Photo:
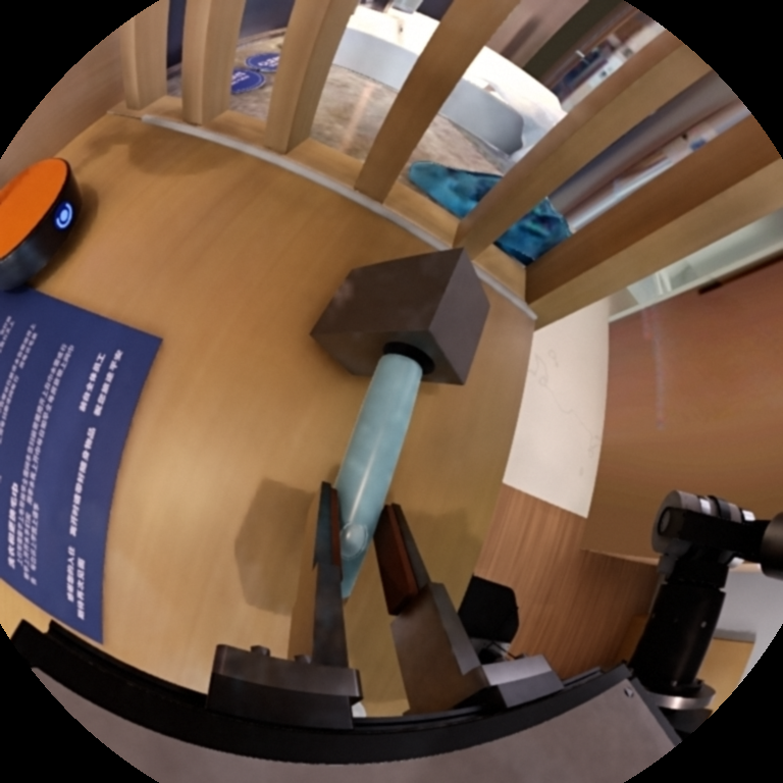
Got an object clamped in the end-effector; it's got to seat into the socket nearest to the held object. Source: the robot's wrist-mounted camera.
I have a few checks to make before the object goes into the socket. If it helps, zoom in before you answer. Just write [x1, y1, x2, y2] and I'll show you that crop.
[260, 280, 540, 560]
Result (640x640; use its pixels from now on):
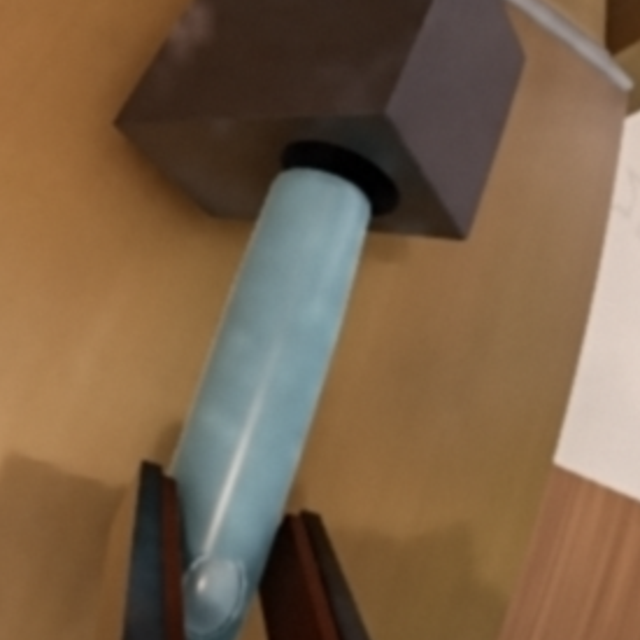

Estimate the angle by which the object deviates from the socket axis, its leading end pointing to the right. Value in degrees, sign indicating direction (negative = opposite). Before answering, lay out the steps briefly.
Leading end at (325, 185)
50 mm back along its center line: (244, 434)
If it were straight, that would be at (217, 422)
The difference has a component of 30.2 px to the right
At about 5.59 px/mm, that's 30.2 / 5.59 = 5.4 mm
Its tail end leans asin(5.4 / 50) = 6° that way, so its leading end points to the left
Answer: -6

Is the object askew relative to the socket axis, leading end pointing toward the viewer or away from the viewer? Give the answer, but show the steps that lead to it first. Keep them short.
If it were straight, the object would be seen about 64° from end-on
It's seen about 71° from end-on
Its tail end leans 71 - 64 = 7° away from the viewer, so its leading end points toward the viewer
Answer: toward

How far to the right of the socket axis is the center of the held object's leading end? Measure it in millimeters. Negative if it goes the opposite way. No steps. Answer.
-2.0

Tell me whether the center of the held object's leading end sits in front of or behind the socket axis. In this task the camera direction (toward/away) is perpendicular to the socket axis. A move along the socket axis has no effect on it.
in front

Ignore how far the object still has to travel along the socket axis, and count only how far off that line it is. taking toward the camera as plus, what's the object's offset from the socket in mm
+5.1 mm
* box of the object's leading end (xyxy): [280, 163, 371, 206]
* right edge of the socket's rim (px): (397, 207)
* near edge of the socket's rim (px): (352, 151)
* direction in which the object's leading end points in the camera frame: [0.30, -0.92, 0.24]
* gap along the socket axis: 5.0 mm
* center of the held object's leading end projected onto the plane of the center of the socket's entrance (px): (334, 165)
